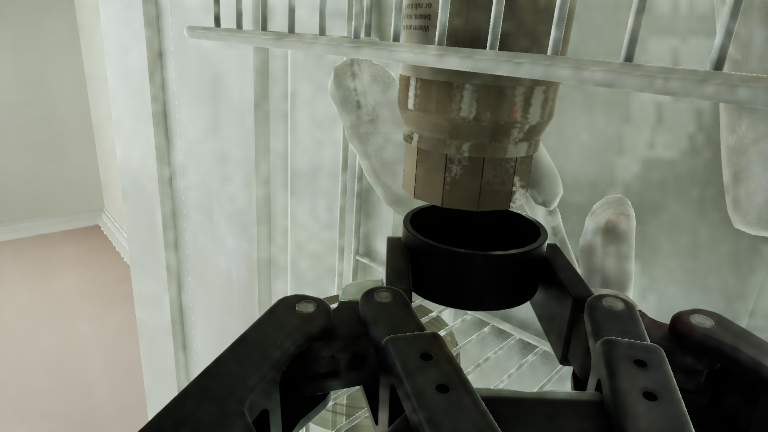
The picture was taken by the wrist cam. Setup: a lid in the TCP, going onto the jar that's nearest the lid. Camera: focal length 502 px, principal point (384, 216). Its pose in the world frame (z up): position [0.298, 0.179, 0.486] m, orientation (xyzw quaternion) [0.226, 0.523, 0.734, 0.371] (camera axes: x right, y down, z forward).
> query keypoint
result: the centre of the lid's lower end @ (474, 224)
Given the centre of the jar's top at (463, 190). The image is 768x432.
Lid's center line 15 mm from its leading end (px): (469, 267)
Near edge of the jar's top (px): (460, 210)
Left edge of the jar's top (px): (403, 184)
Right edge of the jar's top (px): (526, 197)
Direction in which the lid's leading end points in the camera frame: [0.03, -0.93, -0.36]
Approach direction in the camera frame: [0.06, -0.93, -0.35]
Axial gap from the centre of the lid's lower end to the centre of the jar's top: 9 mm
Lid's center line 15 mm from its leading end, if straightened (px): (468, 267)
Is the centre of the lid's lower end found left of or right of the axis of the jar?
Right
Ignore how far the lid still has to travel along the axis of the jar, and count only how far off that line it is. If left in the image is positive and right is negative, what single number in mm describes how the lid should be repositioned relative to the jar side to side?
+4 mm
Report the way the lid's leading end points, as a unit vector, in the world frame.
[0.01, -0.02, -1.00]
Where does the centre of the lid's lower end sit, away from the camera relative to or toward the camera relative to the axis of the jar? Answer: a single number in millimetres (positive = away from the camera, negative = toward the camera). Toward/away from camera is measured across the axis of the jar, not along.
-5
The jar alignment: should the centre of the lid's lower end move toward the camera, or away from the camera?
Away
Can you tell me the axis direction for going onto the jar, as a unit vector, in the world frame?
[0.00, 0.00, -1.00]
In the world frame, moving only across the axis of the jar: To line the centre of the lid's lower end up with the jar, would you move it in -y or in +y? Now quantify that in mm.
+y, 1 mm
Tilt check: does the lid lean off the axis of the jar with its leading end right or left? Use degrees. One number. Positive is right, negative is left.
-1
